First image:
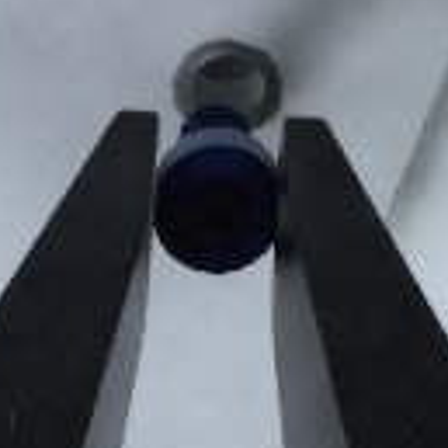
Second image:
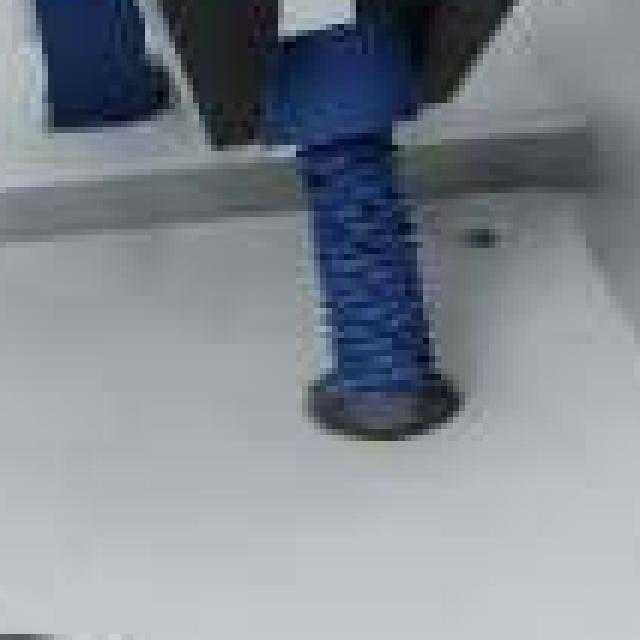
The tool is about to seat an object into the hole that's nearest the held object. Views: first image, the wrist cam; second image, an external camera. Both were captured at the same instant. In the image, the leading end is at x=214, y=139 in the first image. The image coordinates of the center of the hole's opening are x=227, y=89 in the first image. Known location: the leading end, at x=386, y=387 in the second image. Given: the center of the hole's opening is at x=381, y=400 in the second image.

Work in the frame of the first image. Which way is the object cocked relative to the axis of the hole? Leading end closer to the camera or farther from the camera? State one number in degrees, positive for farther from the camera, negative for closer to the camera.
18
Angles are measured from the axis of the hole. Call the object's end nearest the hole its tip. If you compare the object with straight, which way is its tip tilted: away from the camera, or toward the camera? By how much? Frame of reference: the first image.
Away from the camera, 18 degrees
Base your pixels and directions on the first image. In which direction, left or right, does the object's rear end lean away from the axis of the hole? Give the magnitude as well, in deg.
right, 1°
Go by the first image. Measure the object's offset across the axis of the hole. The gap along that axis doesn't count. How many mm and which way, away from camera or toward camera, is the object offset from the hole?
4 mm away from the camera.
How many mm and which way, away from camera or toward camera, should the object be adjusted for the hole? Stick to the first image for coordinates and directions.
4 mm toward the camera.
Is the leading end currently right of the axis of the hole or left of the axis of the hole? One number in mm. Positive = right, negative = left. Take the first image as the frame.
-2
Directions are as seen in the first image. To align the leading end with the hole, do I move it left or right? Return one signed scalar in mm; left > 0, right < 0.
-2
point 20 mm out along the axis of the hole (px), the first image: x=230, y=185
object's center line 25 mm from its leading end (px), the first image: x=217, y=198
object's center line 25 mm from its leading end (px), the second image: x=327, y=72
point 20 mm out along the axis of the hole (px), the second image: x=369, y=174
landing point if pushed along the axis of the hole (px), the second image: x=388, y=429
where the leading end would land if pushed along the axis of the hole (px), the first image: x=214, y=122
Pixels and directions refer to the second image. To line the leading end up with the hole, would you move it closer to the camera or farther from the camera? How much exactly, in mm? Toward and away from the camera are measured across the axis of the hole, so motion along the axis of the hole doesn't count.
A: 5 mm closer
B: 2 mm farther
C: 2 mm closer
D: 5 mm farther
D
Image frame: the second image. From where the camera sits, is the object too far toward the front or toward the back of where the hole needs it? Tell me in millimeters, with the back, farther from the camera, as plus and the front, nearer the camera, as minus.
-5 mm
